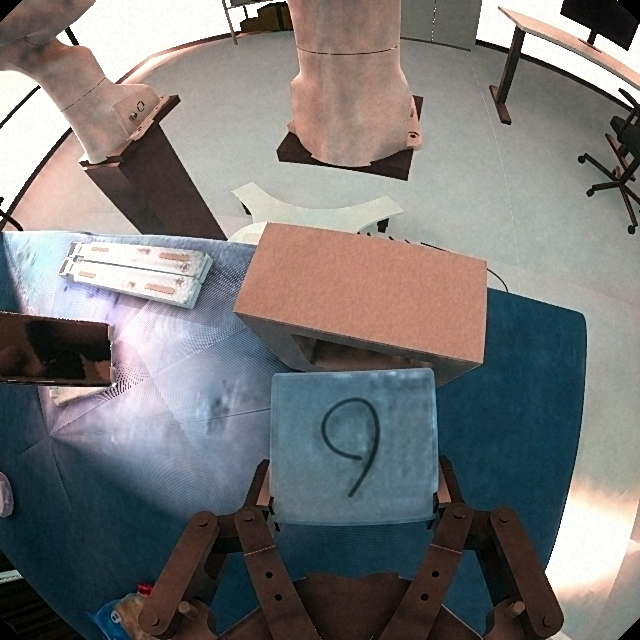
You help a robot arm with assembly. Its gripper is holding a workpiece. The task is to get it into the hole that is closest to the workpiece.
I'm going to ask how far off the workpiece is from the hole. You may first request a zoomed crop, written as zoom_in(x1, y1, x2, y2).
zoom_in(190, 210, 540, 560)
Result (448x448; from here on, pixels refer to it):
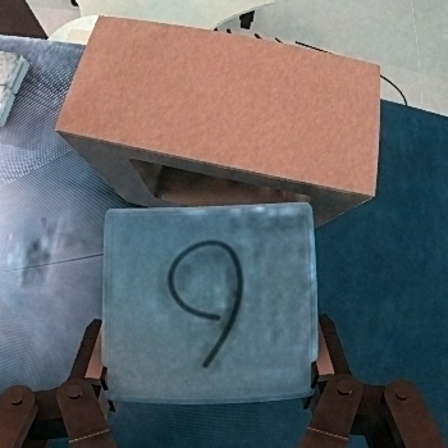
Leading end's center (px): (209, 215)
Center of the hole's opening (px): (218, 198)
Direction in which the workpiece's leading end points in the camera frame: [-0.01, -0.96, 0.29]
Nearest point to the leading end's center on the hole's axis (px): (213, 222)
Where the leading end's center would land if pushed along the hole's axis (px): (215, 188)
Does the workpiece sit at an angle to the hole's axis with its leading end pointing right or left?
Left
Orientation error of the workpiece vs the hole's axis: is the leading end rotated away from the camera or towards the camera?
Towards
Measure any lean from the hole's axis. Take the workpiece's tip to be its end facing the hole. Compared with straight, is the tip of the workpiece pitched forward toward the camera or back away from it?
The tip is pitched forward toward the camera.
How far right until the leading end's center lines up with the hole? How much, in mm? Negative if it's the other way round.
+2
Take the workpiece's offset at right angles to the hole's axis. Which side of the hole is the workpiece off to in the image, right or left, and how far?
Left, 2 mm
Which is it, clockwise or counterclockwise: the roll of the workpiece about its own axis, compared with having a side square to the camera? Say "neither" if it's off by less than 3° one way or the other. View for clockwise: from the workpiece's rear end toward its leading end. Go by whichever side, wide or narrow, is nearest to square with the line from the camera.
neither
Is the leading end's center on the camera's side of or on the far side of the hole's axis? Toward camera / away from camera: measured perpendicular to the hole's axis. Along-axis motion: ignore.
Camera's side
